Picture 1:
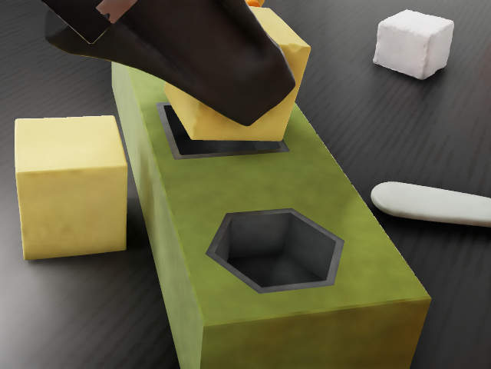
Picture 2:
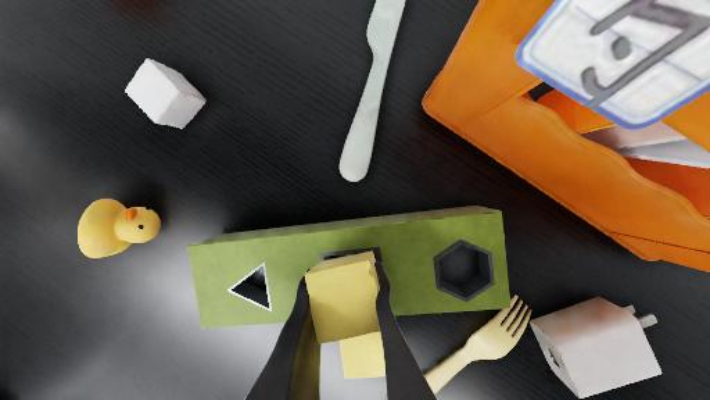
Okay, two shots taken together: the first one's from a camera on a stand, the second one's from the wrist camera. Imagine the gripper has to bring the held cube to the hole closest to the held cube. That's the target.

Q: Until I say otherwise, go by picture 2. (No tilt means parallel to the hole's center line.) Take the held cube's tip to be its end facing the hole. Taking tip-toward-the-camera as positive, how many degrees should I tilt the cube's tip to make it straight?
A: 8 degrees

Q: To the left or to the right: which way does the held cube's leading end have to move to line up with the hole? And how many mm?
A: 0.1 mm left

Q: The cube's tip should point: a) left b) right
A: a

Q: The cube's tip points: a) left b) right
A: b

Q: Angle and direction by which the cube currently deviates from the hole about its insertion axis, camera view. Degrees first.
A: 6° counterclockwise

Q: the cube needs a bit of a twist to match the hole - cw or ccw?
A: cw

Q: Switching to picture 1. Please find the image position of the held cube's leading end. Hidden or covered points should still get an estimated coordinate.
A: (221, 116)

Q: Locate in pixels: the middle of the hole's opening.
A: (219, 126)

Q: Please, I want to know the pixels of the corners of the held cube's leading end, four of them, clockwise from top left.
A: (161, 90), (247, 95), (283, 143), (190, 140)

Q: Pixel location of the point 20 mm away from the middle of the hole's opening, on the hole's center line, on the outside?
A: (223, 73)

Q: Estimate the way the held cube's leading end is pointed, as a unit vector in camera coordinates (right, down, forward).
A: [-0.24, 0.83, 0.51]

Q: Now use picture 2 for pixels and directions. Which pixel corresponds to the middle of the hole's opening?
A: (353, 280)

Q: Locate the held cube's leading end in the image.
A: (353, 282)

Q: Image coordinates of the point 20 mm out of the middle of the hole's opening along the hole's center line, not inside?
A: (349, 294)

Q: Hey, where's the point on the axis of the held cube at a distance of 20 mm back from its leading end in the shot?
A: (349, 292)

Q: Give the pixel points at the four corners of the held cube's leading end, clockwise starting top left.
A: (321, 261), (374, 250), (386, 304), (332, 314)

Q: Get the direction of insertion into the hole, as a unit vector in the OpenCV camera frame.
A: [0.10, -0.07, 0.99]

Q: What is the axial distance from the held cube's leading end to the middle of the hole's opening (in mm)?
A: 4.1

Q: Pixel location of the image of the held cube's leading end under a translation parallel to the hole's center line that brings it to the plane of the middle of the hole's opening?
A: (353, 279)

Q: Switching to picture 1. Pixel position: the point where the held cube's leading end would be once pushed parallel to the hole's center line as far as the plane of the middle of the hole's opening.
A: (220, 126)

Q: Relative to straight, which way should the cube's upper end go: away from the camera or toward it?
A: Its upper end should go toward the camera.
